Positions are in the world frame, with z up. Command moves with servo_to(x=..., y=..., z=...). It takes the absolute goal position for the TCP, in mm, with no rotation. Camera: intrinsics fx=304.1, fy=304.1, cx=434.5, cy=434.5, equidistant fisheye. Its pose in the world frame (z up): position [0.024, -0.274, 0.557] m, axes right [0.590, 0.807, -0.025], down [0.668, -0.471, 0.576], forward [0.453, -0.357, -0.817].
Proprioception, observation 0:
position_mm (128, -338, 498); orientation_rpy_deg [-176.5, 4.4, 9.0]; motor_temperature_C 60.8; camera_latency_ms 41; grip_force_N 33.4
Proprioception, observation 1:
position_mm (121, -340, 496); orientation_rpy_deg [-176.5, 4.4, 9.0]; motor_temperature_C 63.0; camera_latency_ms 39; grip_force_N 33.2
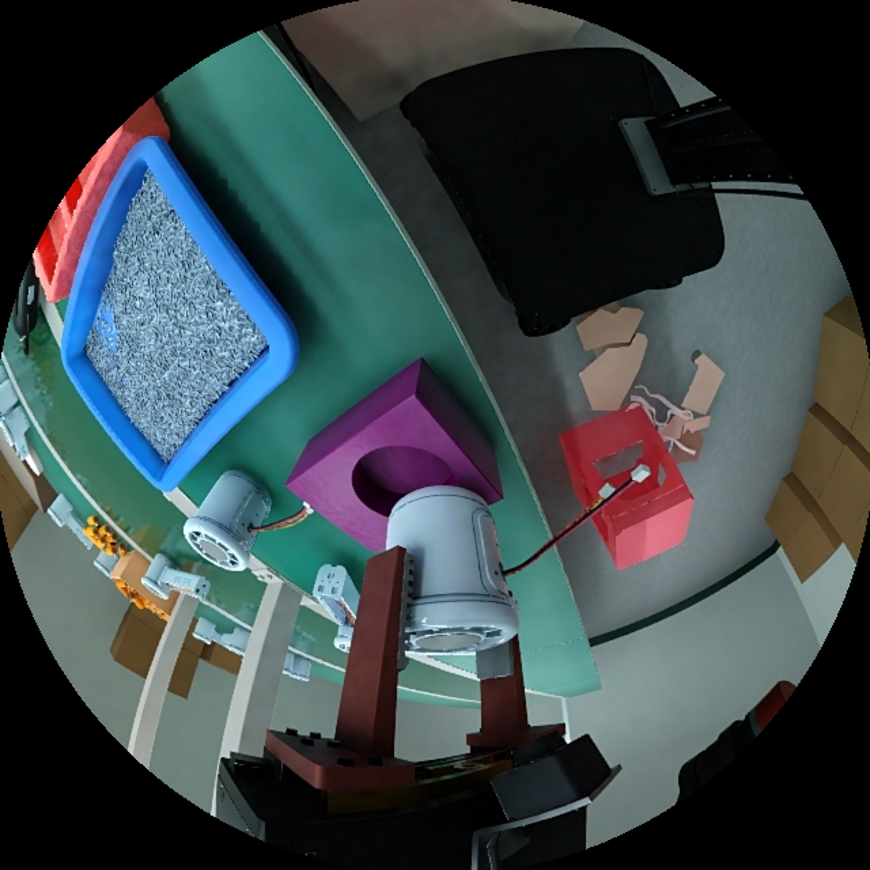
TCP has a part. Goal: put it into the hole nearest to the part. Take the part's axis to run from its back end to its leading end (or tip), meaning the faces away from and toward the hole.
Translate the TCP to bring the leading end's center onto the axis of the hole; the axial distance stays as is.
servo_to(x=101, y=-348, z=496)
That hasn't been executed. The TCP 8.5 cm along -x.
servo_to(x=36, y=-340, z=496)
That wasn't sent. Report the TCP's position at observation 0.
(128, -338, 498)
